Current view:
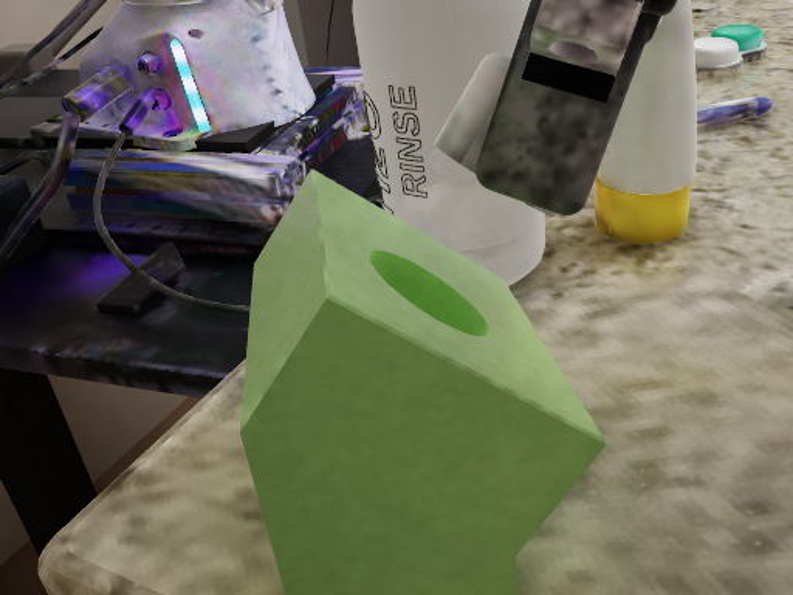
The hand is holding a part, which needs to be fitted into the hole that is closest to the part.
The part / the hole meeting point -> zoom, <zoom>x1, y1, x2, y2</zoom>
<zoom>310, 100, 630, 420</zoom>
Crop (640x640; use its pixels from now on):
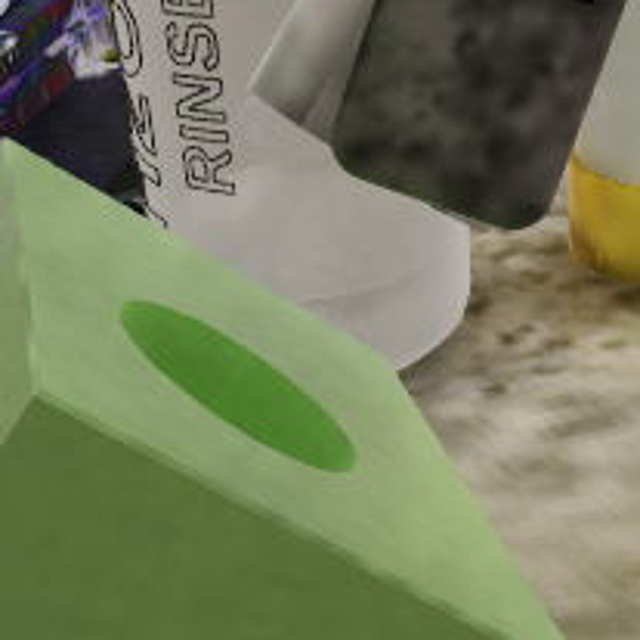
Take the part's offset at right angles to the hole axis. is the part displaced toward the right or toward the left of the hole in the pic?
toward the left
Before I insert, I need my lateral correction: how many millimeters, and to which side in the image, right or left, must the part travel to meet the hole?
2.1 mm, right
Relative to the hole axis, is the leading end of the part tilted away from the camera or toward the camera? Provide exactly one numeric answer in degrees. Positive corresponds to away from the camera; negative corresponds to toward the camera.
-2
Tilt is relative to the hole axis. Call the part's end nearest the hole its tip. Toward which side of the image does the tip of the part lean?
Right
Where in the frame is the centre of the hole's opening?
[239, 383]
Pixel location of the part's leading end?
[369, 159]
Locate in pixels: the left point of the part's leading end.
[248, 85]
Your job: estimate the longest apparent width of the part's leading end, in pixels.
284 px
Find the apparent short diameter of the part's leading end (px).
18 px
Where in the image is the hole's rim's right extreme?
[357, 464]
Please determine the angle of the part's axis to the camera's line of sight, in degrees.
86°
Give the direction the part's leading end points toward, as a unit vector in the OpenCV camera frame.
[-0.50, 0.83, 0.24]
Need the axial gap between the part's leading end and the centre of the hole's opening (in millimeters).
29.3 mm
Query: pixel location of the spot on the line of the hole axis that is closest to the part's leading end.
[386, 168]
